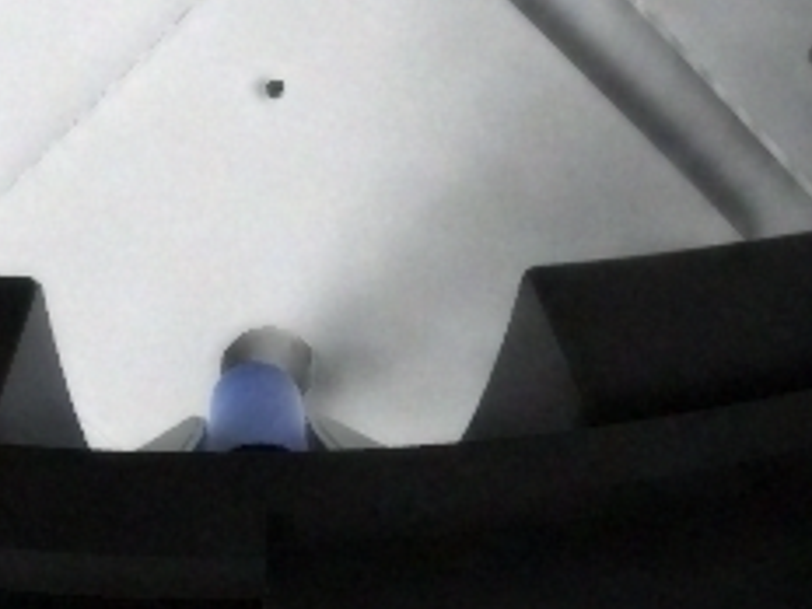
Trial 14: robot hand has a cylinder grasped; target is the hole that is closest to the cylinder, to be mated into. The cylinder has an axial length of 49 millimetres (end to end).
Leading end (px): (255, 402)
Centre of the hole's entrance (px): (268, 368)
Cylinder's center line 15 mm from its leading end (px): (256, 426)
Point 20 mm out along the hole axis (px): (271, 422)
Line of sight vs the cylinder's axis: 16°
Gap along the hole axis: 5 mm
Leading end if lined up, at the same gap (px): (269, 380)
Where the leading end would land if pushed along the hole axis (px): (255, 391)
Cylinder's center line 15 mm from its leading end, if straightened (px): (256, 445)
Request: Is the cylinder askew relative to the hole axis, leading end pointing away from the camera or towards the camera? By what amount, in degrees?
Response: 13° away
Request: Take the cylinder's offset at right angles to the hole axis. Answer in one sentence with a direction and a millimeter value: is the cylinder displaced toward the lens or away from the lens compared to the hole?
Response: It is displaced 5 mm away from the lens.
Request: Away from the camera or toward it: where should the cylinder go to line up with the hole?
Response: Toward it
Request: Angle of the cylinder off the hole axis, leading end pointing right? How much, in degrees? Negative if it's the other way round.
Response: -1
